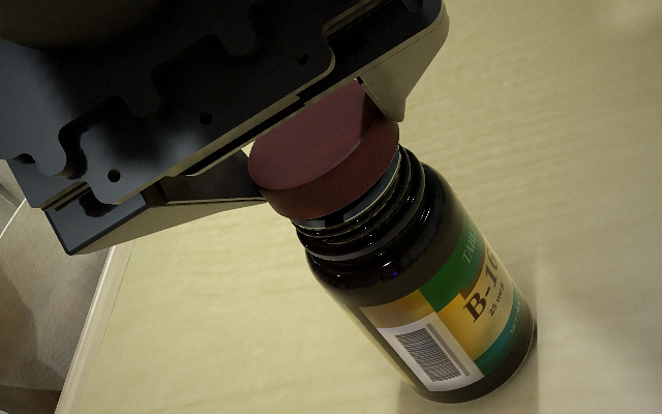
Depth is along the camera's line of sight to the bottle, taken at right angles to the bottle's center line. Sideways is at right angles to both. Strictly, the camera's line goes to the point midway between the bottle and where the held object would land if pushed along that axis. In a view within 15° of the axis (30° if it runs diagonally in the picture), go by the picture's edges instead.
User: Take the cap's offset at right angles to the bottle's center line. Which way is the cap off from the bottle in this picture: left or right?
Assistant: right
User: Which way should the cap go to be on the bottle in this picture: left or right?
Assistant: left
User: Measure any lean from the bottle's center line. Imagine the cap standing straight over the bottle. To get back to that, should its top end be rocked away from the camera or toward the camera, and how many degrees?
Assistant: Toward the camera, 3 degrees.
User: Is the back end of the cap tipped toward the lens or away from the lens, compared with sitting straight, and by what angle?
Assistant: Away from the lens, 3°
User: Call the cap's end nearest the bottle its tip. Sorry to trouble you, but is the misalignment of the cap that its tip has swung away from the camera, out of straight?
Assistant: No
